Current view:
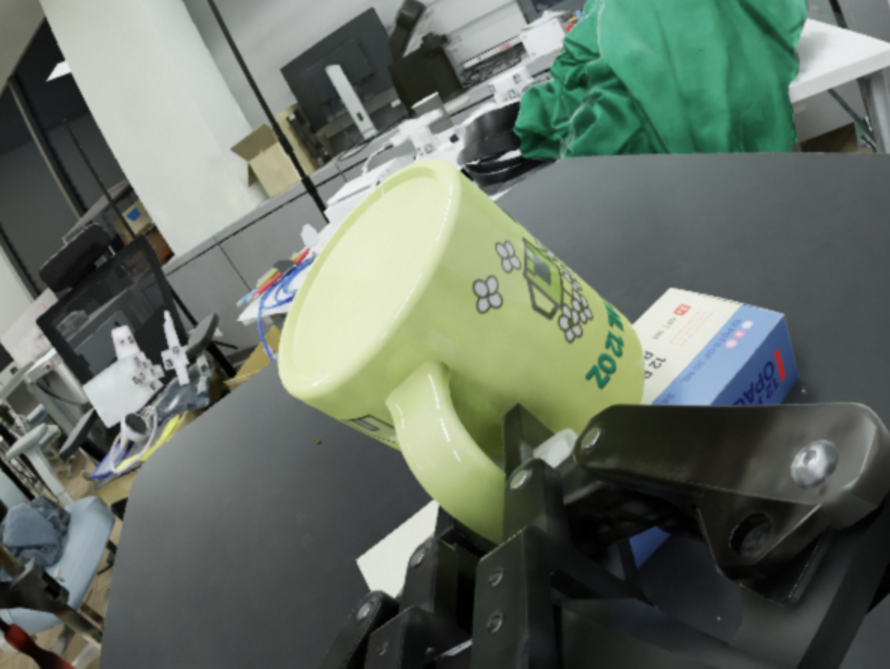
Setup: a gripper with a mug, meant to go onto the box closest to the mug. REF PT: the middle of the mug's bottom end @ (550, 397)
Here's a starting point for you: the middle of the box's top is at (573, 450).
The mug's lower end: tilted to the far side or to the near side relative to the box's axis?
far side

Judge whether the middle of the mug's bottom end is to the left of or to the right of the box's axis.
right

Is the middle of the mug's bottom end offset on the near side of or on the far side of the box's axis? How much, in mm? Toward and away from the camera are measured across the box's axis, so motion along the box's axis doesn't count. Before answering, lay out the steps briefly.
Lower end at (550, 397), box at (573, 450)
Gap along the axis ≈ 24.8 mm
Pushed straight on, it lands at (575, 437)
Its miss has a component of 9.9 px to the far side
Scale that way ≈ 1.59 px/mm
Offset = 9.9 / 1.59 = 6.2 mm
So: far side, 6.2 mm

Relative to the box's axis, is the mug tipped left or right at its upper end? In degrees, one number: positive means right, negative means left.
-18

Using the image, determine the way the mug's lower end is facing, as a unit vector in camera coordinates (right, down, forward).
[0.64, 0.56, 0.52]

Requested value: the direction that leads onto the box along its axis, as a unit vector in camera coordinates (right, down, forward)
[0.45, 0.82, 0.35]

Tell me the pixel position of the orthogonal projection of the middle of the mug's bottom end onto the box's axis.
(547, 410)

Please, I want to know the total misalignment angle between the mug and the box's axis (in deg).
21 deg
